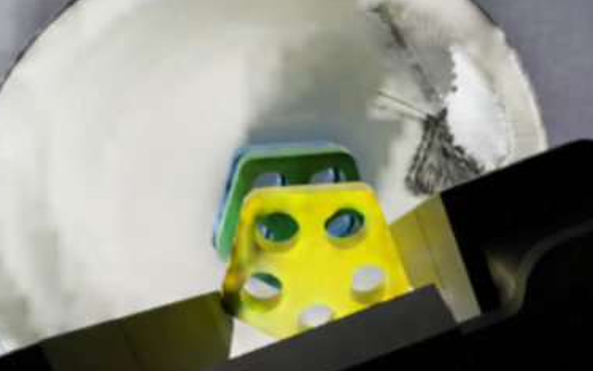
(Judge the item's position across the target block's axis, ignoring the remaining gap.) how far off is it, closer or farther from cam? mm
farther, 3.3 mm

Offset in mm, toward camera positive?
-3.3 mm

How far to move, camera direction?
3.3 mm toward the camera.

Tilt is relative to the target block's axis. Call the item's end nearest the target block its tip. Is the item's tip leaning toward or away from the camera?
It's leaning away from the camera.

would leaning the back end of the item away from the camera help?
yes

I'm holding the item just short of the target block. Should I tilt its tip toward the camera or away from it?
Toward the camera.

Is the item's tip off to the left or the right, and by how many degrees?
The right, 7.6°

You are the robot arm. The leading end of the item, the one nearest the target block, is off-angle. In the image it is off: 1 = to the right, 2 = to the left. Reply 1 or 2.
1

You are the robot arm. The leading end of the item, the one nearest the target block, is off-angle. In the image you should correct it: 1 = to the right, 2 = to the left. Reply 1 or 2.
2
